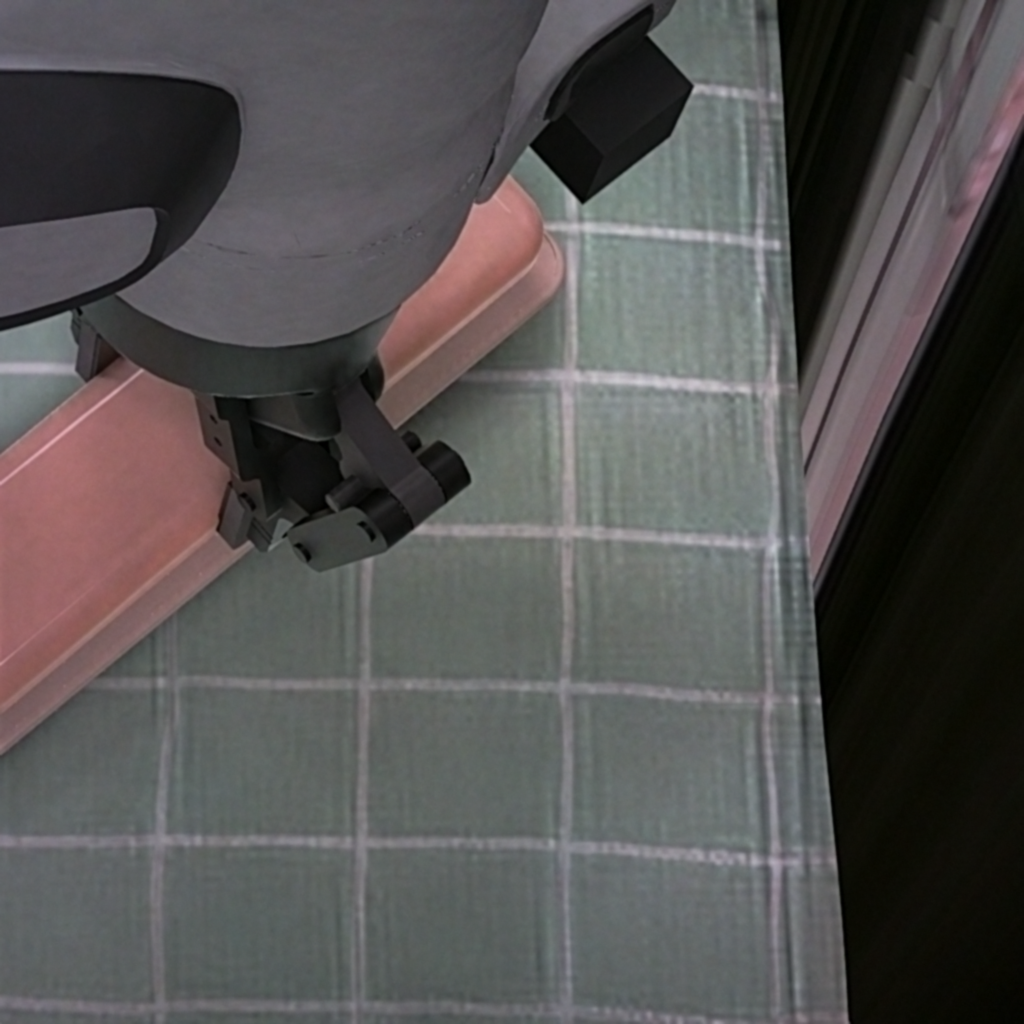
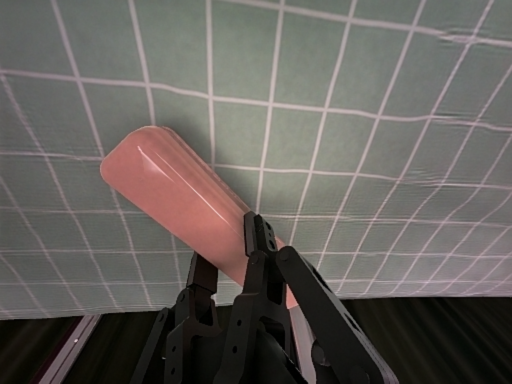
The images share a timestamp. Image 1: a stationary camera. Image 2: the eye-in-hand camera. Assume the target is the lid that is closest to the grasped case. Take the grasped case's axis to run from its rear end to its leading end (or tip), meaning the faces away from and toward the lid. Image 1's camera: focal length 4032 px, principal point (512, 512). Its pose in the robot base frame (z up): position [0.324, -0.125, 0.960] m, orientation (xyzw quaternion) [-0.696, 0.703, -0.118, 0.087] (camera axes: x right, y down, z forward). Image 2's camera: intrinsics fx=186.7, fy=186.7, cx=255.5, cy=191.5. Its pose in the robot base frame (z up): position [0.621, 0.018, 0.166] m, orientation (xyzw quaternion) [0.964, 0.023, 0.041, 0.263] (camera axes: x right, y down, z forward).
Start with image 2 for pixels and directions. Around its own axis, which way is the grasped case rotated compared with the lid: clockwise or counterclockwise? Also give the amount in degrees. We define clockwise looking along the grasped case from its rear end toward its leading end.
0°
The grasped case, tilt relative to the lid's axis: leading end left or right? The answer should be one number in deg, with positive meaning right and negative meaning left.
4
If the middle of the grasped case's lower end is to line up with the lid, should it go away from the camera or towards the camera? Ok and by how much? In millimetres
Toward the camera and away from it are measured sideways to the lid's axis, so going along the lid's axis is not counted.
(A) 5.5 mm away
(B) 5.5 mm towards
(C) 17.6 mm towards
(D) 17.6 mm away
A
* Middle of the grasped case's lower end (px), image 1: (190, 435)
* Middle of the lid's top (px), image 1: (215, 455)
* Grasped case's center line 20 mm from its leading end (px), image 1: (187, 414)
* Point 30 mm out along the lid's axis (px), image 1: (211, 416)
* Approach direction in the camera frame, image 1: [-0.04, 0.29, 0.96]
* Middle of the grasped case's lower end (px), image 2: (231, 233)
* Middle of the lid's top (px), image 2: (231, 227)
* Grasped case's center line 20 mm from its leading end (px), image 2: (228, 251)
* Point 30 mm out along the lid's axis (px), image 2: (229, 253)
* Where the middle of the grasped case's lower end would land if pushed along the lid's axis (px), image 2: (231, 222)
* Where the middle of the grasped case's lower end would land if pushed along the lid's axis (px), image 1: (192, 452)
